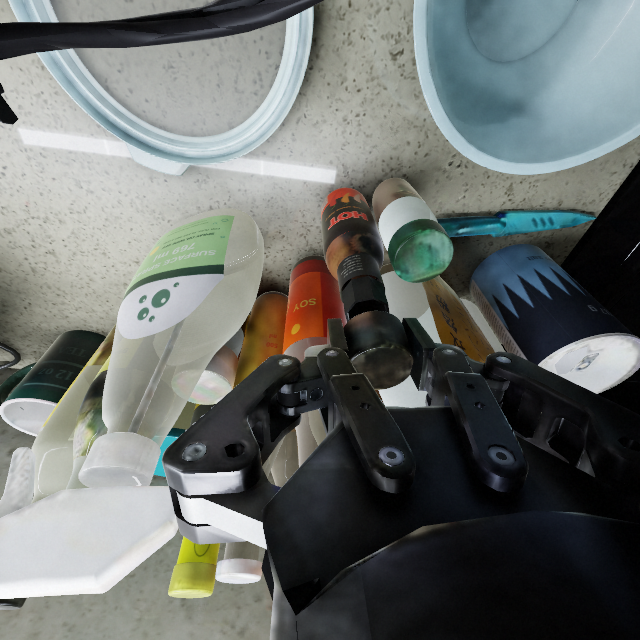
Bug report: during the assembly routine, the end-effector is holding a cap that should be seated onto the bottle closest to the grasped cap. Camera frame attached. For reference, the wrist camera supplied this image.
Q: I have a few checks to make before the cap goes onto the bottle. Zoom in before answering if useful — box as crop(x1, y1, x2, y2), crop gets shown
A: crop(300, 250, 480, 430)
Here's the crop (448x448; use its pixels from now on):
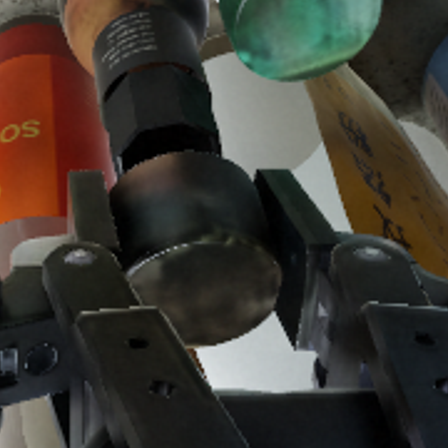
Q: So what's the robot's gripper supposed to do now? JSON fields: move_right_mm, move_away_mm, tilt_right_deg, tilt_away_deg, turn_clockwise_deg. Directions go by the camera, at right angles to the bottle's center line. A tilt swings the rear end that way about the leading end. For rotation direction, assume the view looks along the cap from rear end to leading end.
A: {"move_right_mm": -0.2, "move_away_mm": 6.9, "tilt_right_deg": 0, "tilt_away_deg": 2, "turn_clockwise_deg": 0}
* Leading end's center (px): [179, 210]
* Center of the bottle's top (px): [168, 162]
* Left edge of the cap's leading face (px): [103, 225]
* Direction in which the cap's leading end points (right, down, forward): [-0.02, -0.65, 0.76]
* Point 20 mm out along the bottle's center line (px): [180, 221]
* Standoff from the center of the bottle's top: 23.4 mm
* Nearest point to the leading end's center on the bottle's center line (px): [183, 232]
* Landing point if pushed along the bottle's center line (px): [164, 141]
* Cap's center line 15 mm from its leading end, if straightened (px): [190, 262]
